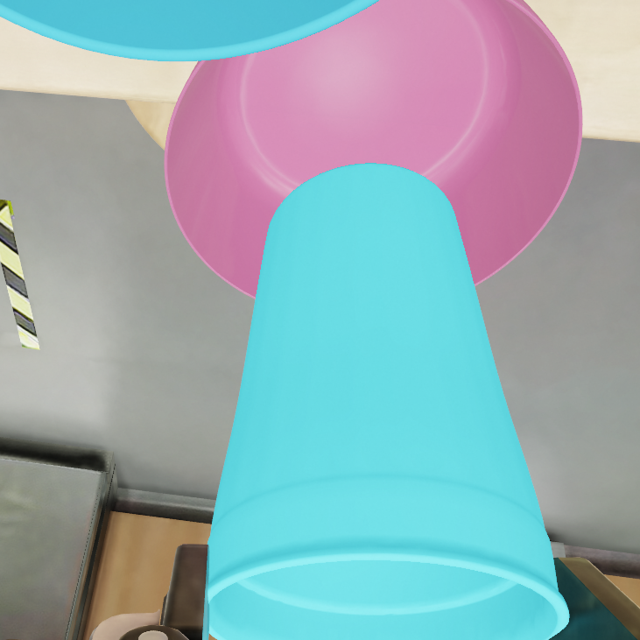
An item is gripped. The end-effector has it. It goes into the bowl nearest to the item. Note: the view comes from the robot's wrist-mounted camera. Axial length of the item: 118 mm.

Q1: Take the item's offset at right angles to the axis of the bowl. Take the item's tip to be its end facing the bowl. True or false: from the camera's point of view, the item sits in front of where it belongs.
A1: False

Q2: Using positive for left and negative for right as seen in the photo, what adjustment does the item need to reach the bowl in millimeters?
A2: -1 mm

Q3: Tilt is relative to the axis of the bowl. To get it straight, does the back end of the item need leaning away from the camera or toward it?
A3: Toward the camera
